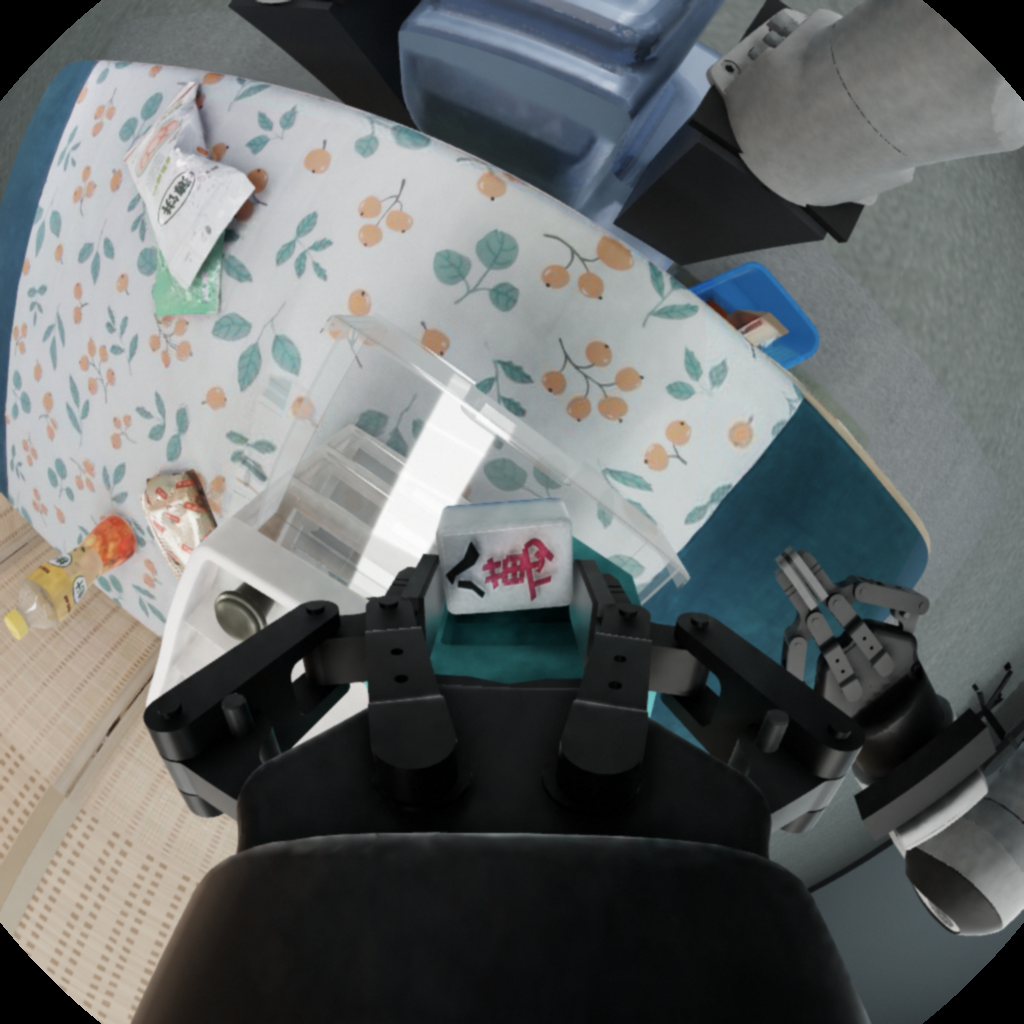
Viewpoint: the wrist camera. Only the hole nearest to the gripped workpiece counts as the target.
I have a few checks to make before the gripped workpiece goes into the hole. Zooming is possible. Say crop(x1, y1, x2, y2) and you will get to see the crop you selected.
crop(370, 440, 650, 720)
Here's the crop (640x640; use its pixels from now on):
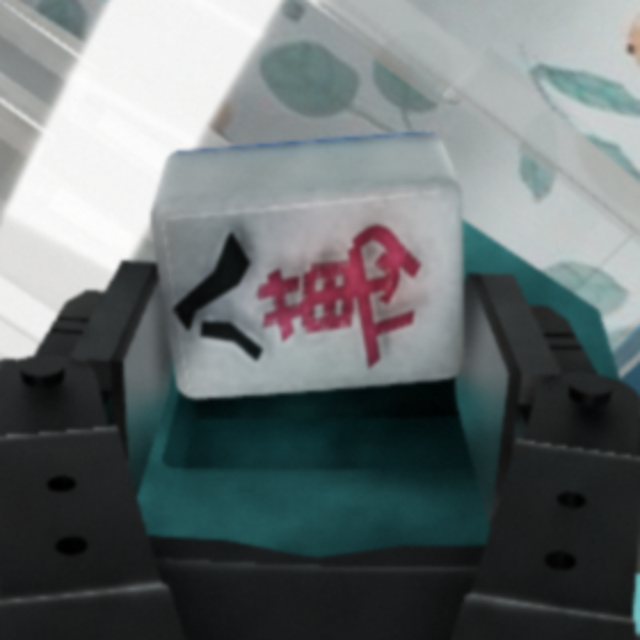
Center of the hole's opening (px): (322, 414)
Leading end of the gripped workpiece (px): (319, 357)
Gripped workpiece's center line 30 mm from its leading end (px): (304, 183)
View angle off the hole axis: 51°
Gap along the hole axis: 8 mm
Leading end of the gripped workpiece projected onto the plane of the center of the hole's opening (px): (322, 395)
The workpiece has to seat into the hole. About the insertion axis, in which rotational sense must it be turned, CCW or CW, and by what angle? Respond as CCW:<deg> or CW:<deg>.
CW:5
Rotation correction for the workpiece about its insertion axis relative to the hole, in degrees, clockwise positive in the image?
+5
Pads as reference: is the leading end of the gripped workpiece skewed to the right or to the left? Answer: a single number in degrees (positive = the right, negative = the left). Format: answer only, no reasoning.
6
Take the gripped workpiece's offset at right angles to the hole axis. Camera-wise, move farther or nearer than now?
Nearer
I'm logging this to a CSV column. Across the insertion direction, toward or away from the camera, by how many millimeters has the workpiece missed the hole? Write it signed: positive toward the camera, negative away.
-5
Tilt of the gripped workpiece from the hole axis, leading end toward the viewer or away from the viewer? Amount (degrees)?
Toward, 4°
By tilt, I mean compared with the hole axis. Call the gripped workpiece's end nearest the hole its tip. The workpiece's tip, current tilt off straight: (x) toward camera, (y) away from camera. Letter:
x
